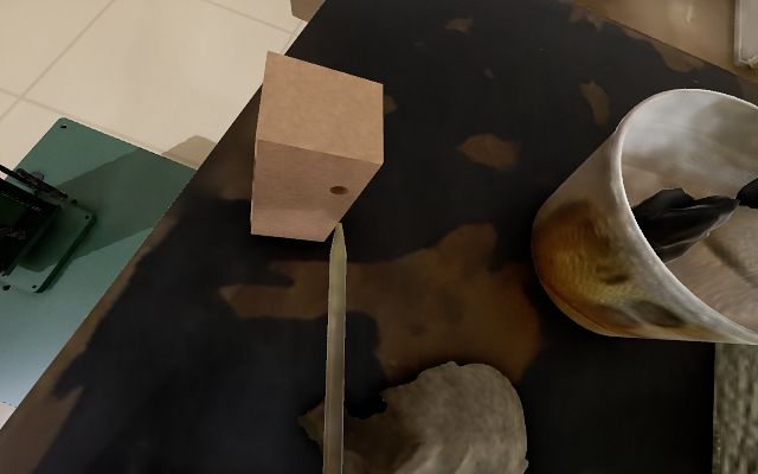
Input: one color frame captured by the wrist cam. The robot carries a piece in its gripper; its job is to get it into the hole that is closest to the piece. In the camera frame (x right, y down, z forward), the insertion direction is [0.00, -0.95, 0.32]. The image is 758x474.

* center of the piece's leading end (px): (339, 223)
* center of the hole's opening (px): (339, 190)
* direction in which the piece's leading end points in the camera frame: [-0.02, -0.96, 0.28]
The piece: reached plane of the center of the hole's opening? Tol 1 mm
no
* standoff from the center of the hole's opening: 11.8 mm
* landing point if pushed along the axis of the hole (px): (340, 195)
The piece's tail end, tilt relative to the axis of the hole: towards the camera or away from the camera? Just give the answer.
away
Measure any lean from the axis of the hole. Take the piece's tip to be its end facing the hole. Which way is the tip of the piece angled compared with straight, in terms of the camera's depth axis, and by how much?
Toward the camera, 2°
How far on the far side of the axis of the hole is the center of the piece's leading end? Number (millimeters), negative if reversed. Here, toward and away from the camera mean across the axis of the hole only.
4.6
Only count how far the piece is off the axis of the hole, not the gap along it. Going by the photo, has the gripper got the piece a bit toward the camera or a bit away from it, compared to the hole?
A bit away from the camera, 4.6 mm.
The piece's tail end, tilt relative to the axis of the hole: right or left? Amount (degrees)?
right, 1 degree
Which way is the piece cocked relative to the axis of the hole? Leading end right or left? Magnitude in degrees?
left, 1 degree
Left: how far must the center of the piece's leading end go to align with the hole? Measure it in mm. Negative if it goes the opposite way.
0.3
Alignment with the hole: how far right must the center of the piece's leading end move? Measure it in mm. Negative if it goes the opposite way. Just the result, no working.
-0.3
